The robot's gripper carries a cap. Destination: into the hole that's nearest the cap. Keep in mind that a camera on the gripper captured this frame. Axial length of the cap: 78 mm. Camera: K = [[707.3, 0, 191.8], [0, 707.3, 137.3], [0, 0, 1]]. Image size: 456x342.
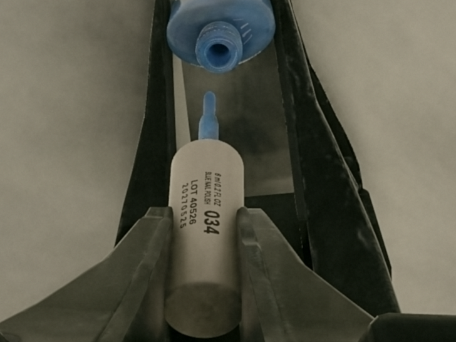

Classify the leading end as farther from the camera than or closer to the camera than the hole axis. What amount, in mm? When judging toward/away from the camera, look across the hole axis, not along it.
farther, 9.9 mm
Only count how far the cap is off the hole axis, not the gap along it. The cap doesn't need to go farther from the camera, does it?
No, it doesn't.
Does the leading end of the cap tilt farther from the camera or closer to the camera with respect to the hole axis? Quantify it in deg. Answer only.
closer, 6°
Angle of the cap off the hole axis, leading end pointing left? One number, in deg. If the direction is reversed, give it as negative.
1
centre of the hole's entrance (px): (218, 55)
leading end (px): (209, 93)
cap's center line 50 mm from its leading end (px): (205, 212)
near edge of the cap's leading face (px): (210, 89)
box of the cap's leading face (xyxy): [204, 89, 214, 97]
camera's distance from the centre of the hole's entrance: 19.1 cm
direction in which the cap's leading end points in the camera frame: [0.04, -0.56, 0.83]
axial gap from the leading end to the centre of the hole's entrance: 3.3 mm
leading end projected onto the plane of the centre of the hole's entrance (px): (210, 88)
